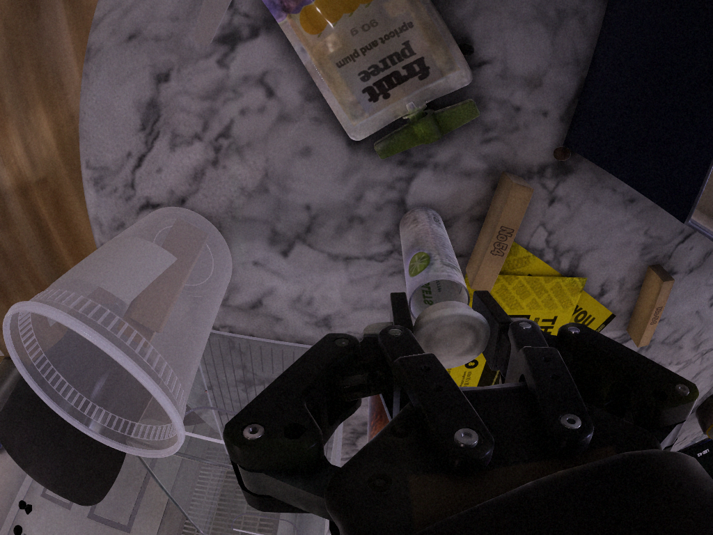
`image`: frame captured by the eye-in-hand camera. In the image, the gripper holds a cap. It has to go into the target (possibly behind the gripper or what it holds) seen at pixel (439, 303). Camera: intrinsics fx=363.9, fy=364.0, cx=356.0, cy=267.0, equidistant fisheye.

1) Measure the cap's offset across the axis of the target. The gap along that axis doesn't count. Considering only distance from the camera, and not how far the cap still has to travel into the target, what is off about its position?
It is too close to the camera
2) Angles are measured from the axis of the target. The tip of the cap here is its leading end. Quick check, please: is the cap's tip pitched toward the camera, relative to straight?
Yes
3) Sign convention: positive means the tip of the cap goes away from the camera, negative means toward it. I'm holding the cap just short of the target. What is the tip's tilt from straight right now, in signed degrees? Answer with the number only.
-3.9
